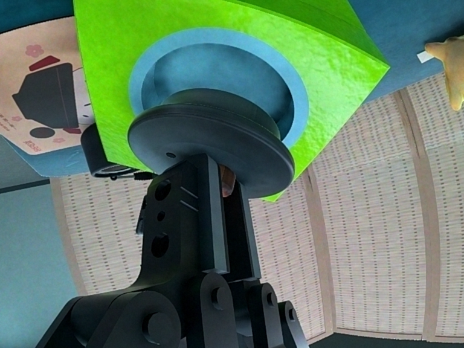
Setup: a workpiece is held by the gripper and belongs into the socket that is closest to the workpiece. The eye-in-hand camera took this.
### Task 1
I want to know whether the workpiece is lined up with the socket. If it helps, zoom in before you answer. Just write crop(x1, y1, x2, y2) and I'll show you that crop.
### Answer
crop(100, 0, 370, 270)
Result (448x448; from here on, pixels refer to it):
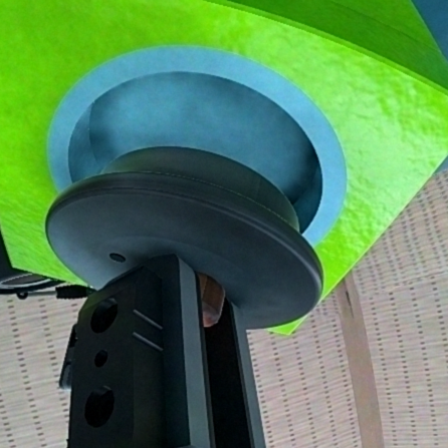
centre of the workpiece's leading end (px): (194, 218)
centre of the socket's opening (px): (190, 188)
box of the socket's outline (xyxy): [68, 71, 321, 266]
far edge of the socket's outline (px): (173, 261)
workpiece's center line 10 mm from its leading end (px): (184, 255)
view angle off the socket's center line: 44°
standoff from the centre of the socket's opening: 0.0070 m
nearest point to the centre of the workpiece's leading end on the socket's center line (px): (185, 209)
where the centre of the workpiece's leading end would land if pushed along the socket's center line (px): (199, 198)
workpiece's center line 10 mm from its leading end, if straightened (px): (187, 251)
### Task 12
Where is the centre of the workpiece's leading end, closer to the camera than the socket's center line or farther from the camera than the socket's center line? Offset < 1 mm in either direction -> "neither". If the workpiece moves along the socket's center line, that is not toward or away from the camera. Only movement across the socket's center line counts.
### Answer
farther
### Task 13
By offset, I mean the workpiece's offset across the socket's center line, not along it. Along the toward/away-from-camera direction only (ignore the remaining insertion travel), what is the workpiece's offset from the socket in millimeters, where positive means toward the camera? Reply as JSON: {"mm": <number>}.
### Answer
{"mm": -2.4}
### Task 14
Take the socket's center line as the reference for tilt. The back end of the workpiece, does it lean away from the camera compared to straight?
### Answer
Yes
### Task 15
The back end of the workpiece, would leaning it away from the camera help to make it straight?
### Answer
No
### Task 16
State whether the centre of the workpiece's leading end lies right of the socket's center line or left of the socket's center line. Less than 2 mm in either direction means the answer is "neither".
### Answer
right
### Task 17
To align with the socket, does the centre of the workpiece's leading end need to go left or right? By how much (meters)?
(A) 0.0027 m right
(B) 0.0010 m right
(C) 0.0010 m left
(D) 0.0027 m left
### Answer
D
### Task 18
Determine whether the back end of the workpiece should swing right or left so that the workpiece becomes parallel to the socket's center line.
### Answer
right
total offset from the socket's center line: 0.0036 m
